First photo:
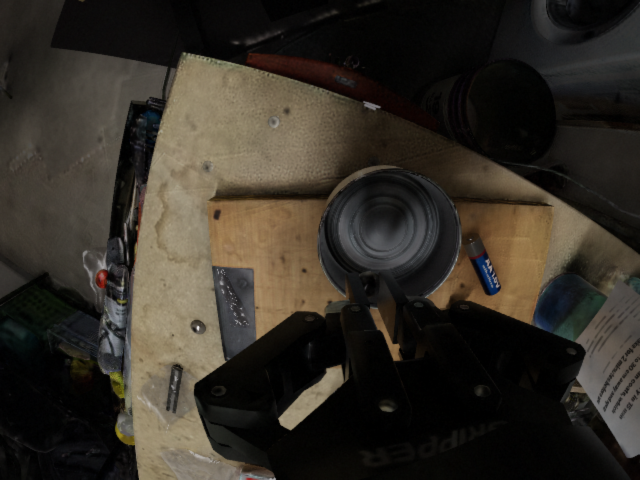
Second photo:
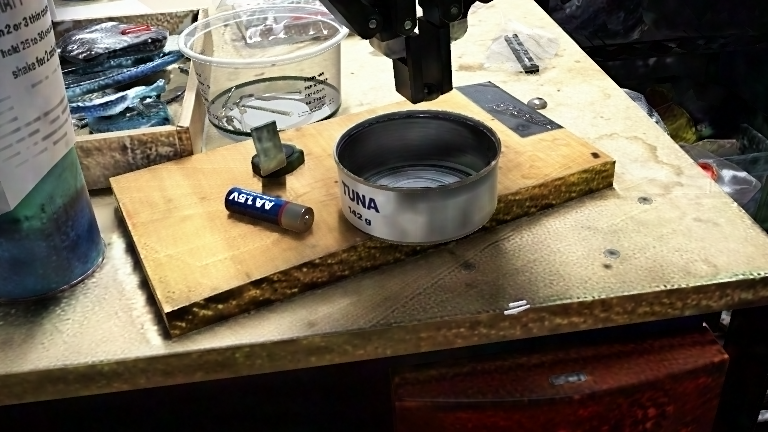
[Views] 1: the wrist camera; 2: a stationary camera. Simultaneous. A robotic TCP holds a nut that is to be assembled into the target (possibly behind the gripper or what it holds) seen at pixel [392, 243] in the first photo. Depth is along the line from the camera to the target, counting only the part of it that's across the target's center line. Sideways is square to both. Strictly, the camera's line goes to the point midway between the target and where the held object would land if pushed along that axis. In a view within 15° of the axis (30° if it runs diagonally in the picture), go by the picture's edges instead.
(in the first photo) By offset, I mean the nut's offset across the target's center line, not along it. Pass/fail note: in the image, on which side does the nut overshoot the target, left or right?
Left

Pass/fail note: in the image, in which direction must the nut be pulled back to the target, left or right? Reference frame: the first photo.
Right

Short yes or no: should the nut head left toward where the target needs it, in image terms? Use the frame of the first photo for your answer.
No

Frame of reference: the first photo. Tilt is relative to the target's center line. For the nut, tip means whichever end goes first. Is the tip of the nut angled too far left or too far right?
Too far left

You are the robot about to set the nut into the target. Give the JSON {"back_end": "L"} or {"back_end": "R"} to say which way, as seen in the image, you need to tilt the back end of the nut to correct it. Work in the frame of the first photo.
{"back_end": "L"}

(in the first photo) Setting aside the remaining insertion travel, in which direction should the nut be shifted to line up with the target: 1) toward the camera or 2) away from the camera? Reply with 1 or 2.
1

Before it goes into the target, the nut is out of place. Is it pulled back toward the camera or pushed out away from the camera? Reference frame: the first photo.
Pushed out
